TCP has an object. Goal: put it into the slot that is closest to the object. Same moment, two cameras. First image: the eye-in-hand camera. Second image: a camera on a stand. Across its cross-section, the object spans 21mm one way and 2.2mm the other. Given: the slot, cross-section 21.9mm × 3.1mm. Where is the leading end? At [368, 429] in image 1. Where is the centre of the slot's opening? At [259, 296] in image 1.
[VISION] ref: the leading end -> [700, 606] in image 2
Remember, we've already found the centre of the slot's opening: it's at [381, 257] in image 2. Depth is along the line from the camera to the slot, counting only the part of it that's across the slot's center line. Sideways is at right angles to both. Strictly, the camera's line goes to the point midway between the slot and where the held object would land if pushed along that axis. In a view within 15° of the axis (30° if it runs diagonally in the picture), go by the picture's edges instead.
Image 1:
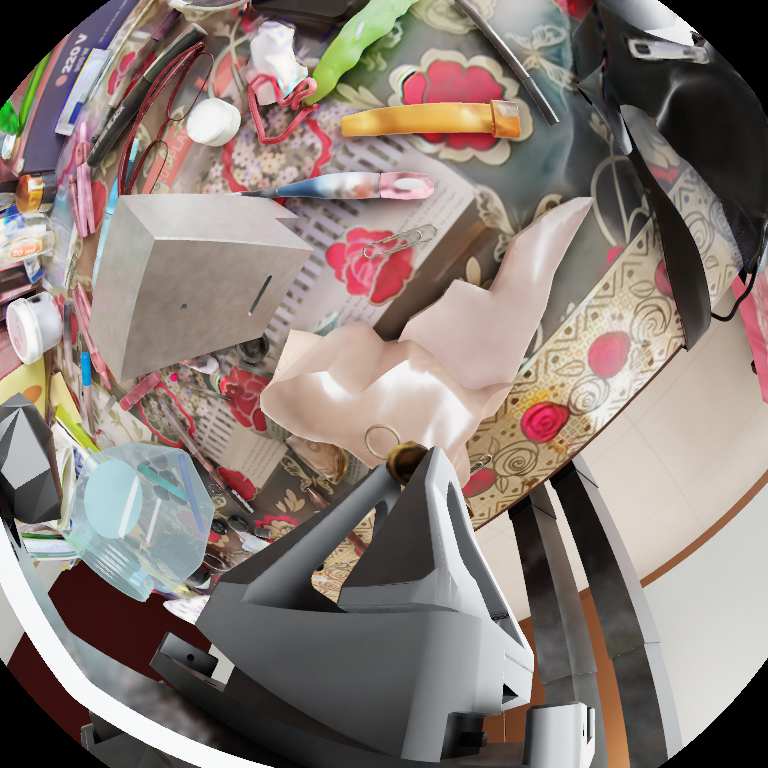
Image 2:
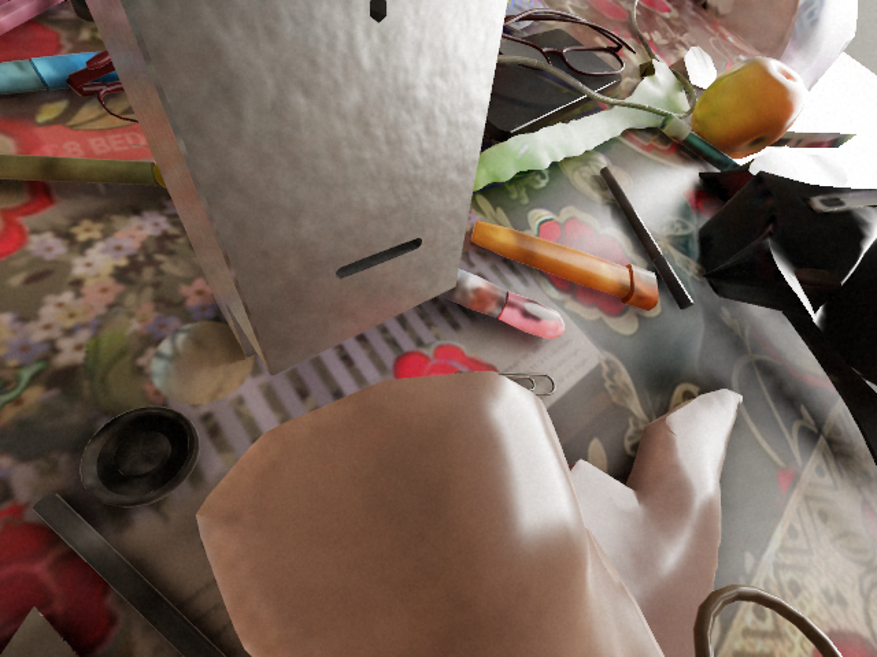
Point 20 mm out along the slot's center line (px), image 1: [289, 325]
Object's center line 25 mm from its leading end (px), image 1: [416, 470]
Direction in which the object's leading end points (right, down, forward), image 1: [-0.76, -0.65, 0.09]
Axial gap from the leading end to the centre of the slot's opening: 72 mm
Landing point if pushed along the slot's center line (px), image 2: [347, 250]
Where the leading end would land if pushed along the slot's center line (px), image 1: [244, 311]
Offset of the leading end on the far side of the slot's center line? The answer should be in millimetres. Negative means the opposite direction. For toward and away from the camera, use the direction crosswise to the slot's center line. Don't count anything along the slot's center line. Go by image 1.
0
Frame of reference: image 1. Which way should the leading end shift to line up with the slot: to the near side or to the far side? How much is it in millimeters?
0 mm
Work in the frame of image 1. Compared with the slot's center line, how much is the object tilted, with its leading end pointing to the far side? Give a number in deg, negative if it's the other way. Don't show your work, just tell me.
+3
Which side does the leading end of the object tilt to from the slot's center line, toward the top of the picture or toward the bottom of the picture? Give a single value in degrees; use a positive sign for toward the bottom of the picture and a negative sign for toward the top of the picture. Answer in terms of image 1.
+1
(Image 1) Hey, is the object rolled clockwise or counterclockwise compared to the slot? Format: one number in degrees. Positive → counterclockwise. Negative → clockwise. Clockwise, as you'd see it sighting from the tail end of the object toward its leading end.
0
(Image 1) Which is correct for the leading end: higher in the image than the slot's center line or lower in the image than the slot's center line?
Lower
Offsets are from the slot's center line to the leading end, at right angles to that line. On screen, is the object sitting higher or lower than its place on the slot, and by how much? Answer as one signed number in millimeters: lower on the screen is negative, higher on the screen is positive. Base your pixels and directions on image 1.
-9 mm
